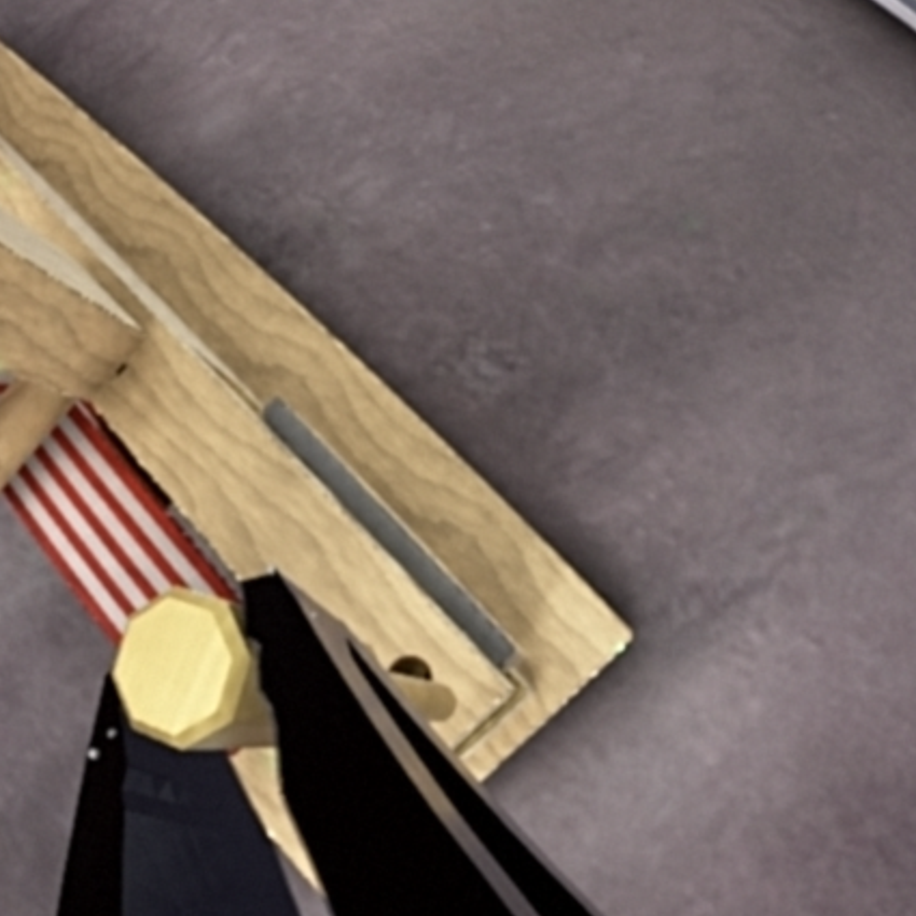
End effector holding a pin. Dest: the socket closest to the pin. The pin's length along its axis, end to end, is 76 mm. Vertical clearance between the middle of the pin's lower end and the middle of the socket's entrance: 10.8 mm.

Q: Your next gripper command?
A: Swing the pin's tail end 5° to the right and 2° toward the bottom of the picture, pivoting on its leading end. Shift the pin 7.1 mm to the left and 4.2 mm toward the top of the picture. Then slide it straight in.
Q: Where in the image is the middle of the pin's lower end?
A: (440, 703)
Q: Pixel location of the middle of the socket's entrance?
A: (409, 678)
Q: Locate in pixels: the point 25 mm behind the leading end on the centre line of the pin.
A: (388, 696)
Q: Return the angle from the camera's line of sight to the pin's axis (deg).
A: 15
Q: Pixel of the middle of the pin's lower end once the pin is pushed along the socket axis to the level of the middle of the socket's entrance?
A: (451, 702)
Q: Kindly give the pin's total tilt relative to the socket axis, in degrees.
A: 5
